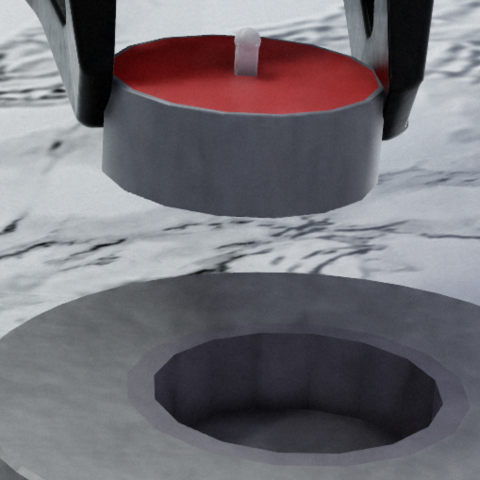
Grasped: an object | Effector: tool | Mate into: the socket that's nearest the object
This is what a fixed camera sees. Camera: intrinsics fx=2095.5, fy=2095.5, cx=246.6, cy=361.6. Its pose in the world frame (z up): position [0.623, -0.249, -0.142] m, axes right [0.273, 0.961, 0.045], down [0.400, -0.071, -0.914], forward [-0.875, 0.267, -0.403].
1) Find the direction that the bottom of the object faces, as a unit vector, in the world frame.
[-0.01, -0.02, -1.00]
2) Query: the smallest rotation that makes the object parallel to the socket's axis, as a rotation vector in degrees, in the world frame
[1, -1, 0]
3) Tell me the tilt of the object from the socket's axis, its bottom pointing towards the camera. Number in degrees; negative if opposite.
0
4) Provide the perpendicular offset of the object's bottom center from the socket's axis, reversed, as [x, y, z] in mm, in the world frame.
[17.7, 4.6, 0.0]
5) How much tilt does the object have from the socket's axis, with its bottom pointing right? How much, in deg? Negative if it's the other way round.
-1
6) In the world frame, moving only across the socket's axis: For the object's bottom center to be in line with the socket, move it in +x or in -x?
+x
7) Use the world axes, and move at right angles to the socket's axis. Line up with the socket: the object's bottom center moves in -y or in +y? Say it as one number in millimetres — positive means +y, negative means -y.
4.6
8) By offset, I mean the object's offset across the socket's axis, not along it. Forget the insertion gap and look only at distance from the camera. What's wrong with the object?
Too far from the camera.
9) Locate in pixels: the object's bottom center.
(238, 170)
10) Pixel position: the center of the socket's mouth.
(297, 389)
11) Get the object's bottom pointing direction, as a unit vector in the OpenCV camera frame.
[-0.07, 0.91, 0.41]
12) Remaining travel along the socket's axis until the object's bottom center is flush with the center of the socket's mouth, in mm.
25.9 mm
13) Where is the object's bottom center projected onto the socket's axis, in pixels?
(308, 211)
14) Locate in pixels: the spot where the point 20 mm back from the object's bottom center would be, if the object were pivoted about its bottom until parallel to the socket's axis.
(245, 29)
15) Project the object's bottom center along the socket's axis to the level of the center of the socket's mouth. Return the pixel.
(231, 341)
